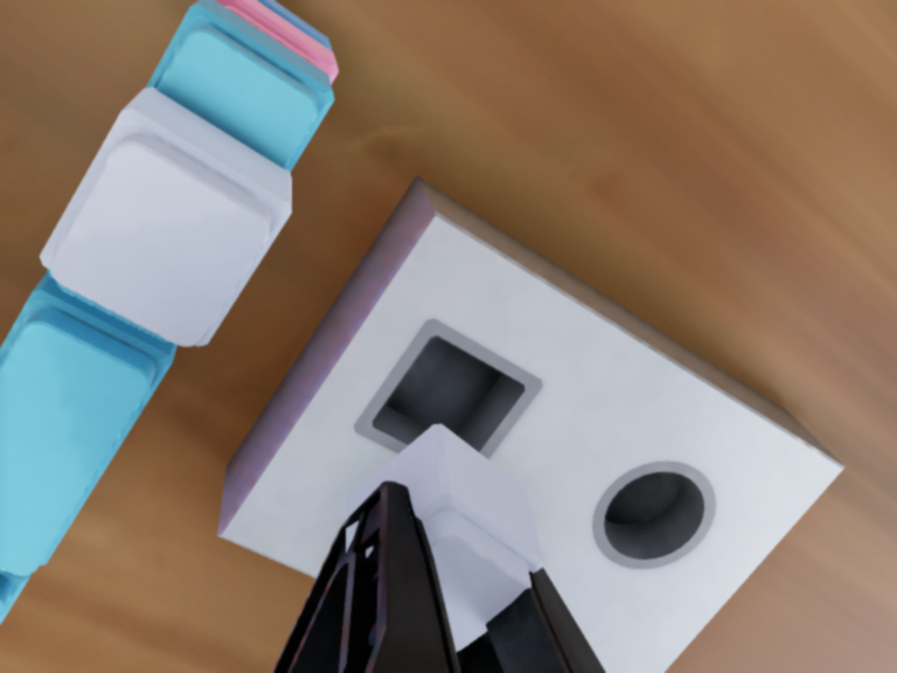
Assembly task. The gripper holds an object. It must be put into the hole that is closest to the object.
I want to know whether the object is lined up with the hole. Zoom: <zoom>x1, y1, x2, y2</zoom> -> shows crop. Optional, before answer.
<zoom>180, 220, 630, 670</zoom>
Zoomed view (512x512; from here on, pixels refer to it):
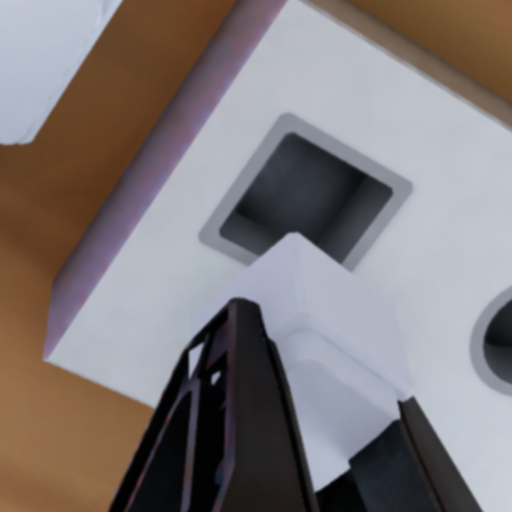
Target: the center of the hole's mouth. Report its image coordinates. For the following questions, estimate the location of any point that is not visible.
[306, 212]
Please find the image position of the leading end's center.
[292, 313]
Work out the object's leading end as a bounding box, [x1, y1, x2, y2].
[185, 227, 398, 389]
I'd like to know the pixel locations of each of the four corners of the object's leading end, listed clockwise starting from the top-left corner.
[185, 318], [293, 227], [398, 308], [292, 389]
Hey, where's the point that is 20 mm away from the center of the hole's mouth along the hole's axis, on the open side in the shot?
[327, 276]
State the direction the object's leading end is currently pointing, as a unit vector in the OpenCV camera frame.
[-0.08, -0.52, 0.85]
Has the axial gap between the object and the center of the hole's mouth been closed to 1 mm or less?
no
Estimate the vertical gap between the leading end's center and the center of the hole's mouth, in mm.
32.2
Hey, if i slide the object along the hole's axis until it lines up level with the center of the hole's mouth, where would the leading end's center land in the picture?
[264, 202]
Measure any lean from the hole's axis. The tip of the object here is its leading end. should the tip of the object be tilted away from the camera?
yes
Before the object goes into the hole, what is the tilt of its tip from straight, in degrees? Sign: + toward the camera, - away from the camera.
+6.9°
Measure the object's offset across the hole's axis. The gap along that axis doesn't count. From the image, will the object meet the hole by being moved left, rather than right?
No
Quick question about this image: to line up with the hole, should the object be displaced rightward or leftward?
It should be displaced rightward.
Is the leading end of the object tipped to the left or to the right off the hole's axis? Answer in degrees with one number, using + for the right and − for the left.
5.7
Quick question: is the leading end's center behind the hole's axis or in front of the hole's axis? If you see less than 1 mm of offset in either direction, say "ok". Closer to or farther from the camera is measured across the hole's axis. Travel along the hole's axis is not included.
in front
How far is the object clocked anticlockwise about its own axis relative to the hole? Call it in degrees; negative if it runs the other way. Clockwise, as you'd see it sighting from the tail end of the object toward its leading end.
-10.4
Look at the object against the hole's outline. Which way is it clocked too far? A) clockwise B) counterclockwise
A
